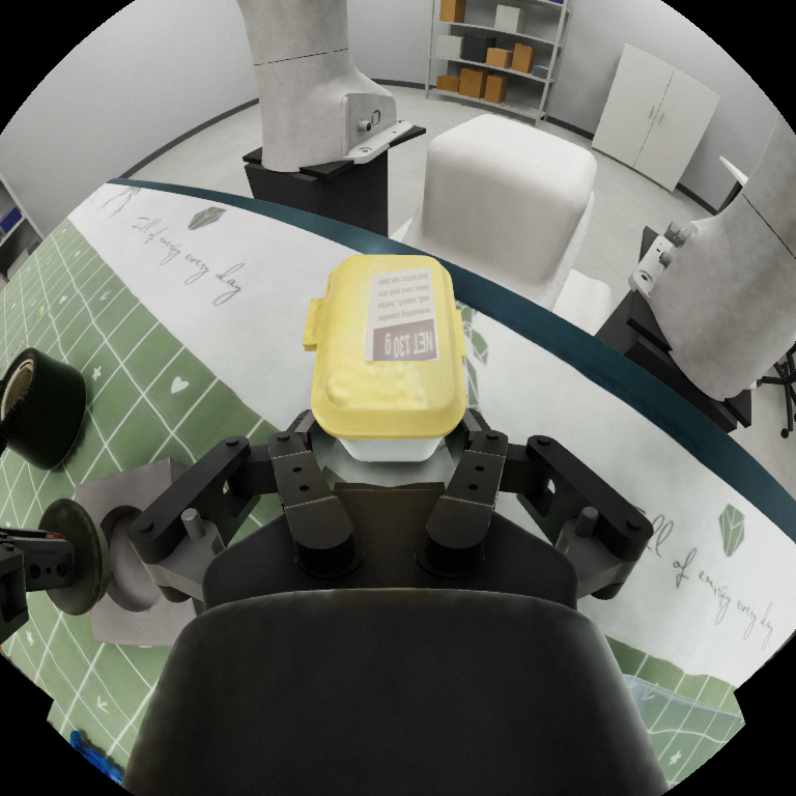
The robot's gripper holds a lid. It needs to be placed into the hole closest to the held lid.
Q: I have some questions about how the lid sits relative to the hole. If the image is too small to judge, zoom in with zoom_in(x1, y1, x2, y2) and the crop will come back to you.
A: zoom_in(20, 480, 230, 690)
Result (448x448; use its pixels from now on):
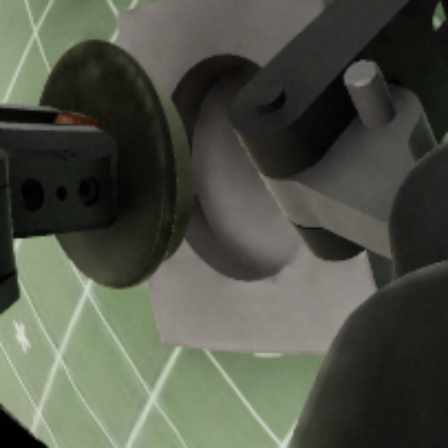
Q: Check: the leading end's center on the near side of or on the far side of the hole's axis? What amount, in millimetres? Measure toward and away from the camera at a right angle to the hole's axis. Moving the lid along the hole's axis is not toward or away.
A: 10 mm to the far side
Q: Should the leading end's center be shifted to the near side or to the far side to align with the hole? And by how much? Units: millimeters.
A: 10 mm to the near side
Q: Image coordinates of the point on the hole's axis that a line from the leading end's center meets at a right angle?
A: [154, 161]
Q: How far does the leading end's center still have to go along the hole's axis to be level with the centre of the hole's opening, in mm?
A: 28 mm
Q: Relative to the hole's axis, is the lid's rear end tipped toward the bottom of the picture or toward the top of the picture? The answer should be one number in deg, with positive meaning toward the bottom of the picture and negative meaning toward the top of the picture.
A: 0
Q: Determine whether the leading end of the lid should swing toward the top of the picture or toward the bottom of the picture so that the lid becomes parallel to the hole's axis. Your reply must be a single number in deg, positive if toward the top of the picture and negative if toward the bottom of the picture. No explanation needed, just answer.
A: 0
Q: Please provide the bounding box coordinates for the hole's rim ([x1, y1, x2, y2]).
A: [159, 54, 311, 281]
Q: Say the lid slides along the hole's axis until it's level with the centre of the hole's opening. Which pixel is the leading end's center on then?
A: [205, 172]
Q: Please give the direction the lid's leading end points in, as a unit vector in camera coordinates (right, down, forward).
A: [-0.06, 0.43, 0.90]
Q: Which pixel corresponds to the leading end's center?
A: [132, 167]
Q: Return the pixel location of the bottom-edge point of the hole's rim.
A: [242, 281]
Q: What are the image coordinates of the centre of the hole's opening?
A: [227, 167]
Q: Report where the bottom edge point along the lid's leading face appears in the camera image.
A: [142, 265]
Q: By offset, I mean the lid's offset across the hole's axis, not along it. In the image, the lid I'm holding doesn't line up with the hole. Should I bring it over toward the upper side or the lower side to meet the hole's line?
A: upper
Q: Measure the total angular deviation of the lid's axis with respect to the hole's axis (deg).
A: 2
